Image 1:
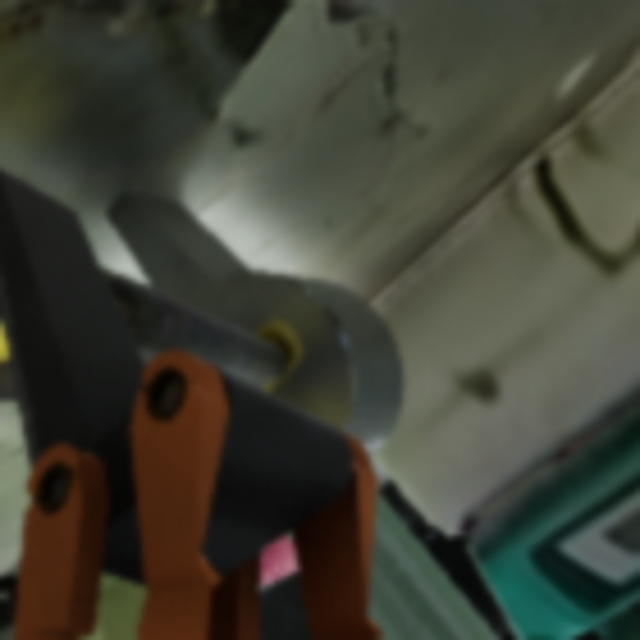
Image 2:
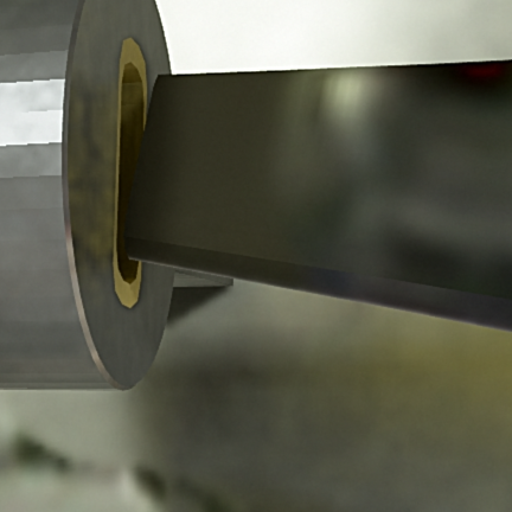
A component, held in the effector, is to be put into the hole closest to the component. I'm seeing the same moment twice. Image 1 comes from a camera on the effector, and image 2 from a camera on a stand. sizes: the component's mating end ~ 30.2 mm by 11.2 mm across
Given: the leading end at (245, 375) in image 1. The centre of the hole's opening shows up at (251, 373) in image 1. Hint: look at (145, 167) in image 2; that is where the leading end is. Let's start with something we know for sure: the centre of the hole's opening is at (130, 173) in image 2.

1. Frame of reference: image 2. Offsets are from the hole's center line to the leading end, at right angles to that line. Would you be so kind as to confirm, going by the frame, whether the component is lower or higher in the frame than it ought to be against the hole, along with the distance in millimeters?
Higher, 1 mm

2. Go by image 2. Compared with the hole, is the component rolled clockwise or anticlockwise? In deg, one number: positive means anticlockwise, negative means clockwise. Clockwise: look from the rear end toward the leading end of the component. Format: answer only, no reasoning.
-16

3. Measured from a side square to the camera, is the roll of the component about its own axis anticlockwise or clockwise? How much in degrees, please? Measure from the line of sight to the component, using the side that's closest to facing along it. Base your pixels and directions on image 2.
clockwise, 26°

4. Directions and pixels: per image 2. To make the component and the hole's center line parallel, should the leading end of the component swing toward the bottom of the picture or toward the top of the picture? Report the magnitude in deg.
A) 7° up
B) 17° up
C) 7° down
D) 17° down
C

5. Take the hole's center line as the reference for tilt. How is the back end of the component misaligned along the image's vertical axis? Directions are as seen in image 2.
Tilted down

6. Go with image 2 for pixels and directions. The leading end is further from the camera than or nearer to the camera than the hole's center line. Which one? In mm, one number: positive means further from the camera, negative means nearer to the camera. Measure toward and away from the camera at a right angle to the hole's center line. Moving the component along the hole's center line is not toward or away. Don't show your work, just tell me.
0
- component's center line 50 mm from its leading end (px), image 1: (155, 358)
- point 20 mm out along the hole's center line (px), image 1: (215, 374)
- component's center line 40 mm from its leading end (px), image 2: (433, 187)
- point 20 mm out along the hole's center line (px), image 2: (269, 167)
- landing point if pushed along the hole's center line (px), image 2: (130, 167)
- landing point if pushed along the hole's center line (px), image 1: (249, 375)

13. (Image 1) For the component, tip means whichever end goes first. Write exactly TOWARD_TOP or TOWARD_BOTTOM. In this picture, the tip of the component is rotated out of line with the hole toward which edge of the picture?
TOWARD_BOTTOM
